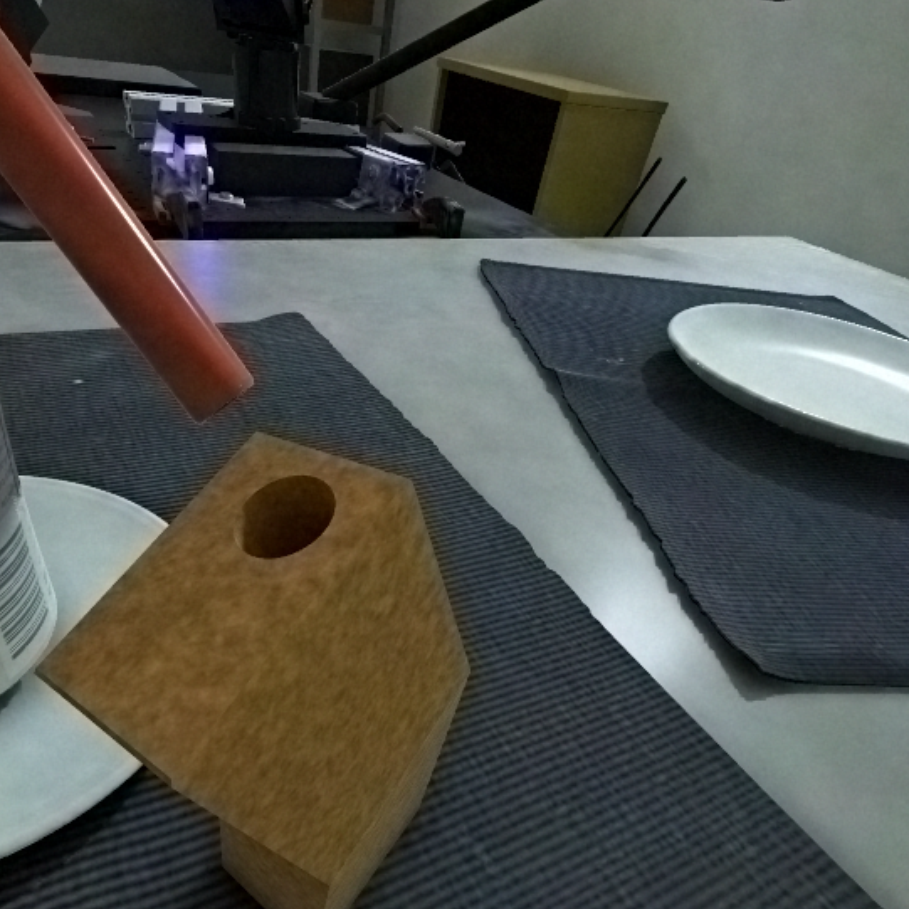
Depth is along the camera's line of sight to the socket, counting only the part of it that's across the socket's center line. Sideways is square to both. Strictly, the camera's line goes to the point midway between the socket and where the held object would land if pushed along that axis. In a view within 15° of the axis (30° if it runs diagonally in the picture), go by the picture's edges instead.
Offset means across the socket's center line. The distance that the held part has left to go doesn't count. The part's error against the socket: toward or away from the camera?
Away

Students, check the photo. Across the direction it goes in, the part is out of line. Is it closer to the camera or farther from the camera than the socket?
Farther

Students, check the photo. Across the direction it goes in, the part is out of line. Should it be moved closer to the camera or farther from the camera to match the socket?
Closer

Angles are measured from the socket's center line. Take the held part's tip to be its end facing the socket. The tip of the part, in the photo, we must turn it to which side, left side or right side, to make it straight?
left

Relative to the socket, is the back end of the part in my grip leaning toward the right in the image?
No

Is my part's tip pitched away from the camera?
No.

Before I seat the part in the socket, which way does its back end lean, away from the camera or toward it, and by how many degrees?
Away from the camera, by 33 degrees.

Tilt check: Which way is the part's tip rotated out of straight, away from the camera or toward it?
The tip is rotated 33° toward the camera.
